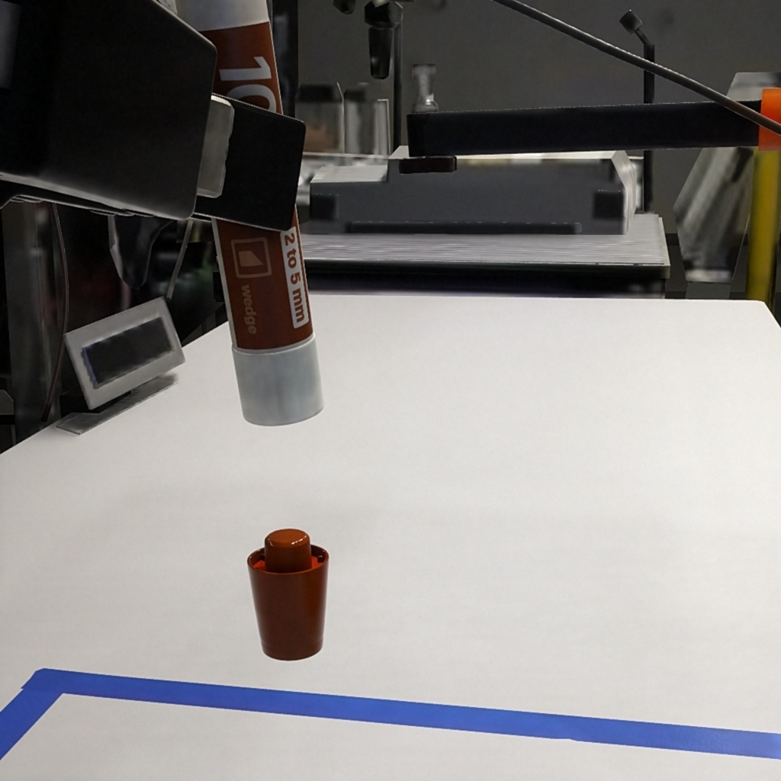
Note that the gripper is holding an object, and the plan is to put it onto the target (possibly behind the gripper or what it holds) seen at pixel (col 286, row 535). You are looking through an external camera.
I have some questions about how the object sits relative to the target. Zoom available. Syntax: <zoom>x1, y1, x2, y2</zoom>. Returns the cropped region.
<zoom>0, 220, 480, 700</zoom>
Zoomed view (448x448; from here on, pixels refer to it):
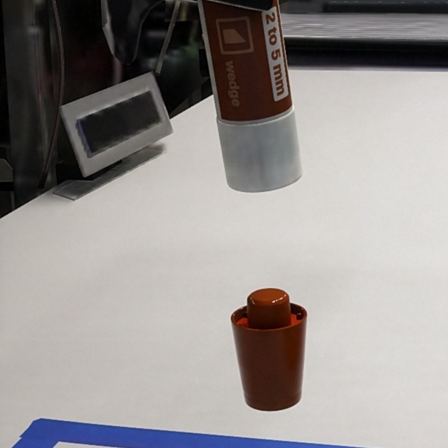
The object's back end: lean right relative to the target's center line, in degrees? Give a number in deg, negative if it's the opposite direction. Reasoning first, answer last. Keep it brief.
Bottom at [265, 177]
30 mm back along its center line: [246, 55]
If it were straight, that would be at [259, 51]
The difference has a component of 13.4 px left
At about 4.43 px/mm, that's 13.4 / 4.43 = 3.0 mm
Its back end leans asin(3.0 / 30) = 6° that way, so its bottom points right
Final answer: -6
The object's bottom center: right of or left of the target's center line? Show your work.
Bottom at [265, 177], target at [267, 294]
Gap along the axis ≈ 30.7 mm
Pushed straight on, it lands at [270, 299]
Its miss has a component of 2.6 px right
Scale that way ≈ 4.12 px/mm
Offset = 2.6 / 4.12 = 0.6 mm
Final answer: Right
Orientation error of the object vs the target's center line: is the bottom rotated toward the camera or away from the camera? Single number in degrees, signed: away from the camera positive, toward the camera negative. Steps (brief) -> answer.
Bottom at [265, 177]
30 mm back along its center line: [246, 55]
If it were straight, that would be at [259, 51]
The difference has a component of 2.2 px toward the camera
At about 0.66 px/mm, that's 2.2 / 0.66 = 3.3 mm
Its back end leans asin(3.3 / 30) = 6° that way, so its bottom points away from the camera
Final answer: 6
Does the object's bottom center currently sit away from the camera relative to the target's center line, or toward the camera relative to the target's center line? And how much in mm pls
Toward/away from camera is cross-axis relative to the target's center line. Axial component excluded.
Toward, 3.7 mm
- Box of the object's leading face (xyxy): [227, 163, 303, 193]
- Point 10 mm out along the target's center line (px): [266, 255]
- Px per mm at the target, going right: 4.1
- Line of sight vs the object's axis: 68°
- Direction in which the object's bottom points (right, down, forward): [0.11, 0.93, 0.36]
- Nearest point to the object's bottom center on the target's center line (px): [262, 173]
